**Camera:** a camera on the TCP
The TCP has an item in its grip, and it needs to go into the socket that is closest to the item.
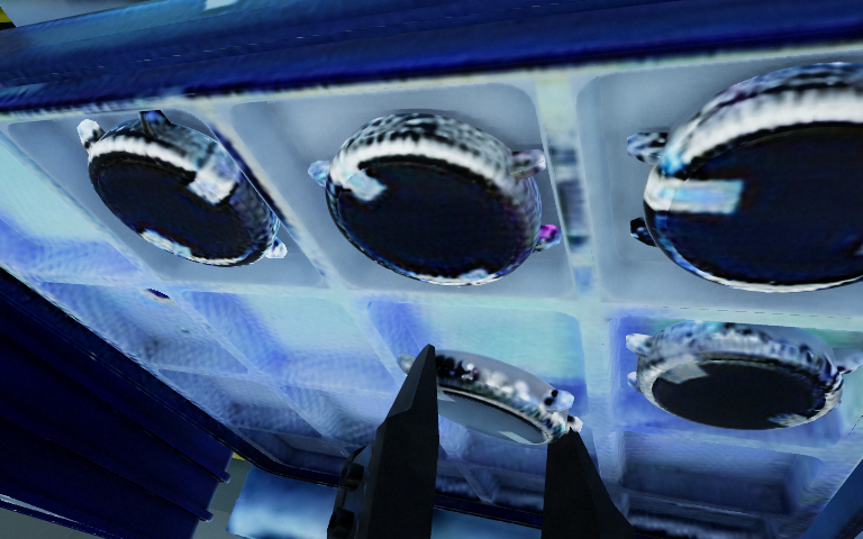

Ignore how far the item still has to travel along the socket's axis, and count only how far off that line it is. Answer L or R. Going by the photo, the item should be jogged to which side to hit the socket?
L
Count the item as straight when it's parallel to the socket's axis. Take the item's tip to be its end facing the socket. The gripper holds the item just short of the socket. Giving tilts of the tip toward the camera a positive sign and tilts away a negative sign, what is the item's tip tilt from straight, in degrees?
+8°
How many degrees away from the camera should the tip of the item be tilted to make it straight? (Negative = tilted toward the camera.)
8°
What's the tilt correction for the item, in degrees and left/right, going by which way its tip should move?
6° left
